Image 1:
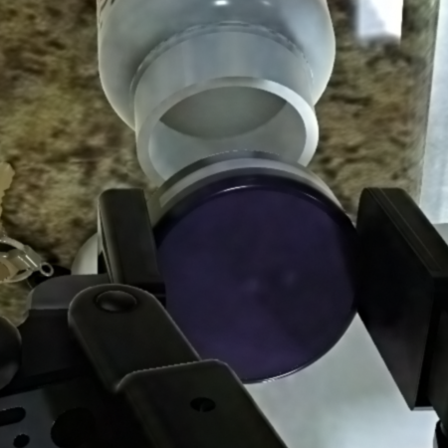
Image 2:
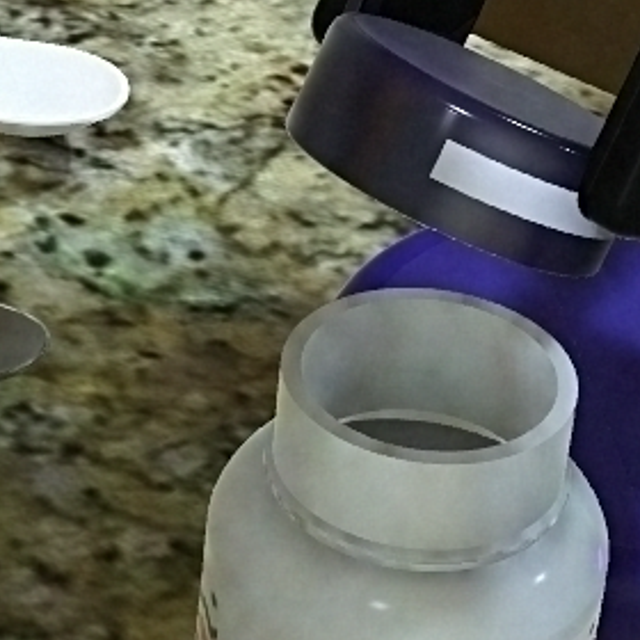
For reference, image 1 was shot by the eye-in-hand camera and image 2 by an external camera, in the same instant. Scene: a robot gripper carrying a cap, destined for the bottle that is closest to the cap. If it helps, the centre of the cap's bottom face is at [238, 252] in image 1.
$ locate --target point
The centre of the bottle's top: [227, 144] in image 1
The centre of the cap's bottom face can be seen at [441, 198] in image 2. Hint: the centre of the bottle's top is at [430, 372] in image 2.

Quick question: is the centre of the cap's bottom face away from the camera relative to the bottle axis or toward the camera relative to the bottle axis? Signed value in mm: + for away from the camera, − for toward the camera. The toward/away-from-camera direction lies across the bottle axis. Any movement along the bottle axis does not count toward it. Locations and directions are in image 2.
-1.5

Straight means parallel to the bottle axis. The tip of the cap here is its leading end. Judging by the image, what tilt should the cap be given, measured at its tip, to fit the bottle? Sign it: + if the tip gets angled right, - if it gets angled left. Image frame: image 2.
18°

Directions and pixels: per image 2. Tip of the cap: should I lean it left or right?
Right.

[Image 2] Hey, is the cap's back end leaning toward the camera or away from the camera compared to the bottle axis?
away

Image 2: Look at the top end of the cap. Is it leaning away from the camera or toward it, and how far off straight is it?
Away from the camera, 21 degrees

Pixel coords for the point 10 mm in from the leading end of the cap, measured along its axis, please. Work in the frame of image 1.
[247, 276]

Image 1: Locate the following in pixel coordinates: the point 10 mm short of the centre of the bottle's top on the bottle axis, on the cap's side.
[232, 182]

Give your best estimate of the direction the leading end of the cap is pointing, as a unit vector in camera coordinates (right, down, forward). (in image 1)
[-0.04, -0.40, 0.92]

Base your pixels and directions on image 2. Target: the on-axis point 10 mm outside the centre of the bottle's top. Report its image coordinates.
[439, 303]

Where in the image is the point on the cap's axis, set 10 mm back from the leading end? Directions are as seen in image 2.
[478, 120]

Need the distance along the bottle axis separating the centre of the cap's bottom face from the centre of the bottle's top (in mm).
25.5 mm

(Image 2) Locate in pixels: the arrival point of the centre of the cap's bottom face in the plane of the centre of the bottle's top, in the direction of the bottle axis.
[418, 377]

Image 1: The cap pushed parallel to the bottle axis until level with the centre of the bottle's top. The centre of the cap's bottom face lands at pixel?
[225, 151]

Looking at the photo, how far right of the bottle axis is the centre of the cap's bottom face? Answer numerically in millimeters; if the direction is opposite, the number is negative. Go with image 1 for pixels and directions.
-0.4

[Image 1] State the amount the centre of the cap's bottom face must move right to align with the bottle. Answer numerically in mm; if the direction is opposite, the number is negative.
0.4

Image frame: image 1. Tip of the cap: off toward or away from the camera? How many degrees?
Away, 27°

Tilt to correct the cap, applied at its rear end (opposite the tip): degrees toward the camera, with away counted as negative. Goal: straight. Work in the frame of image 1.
-27°
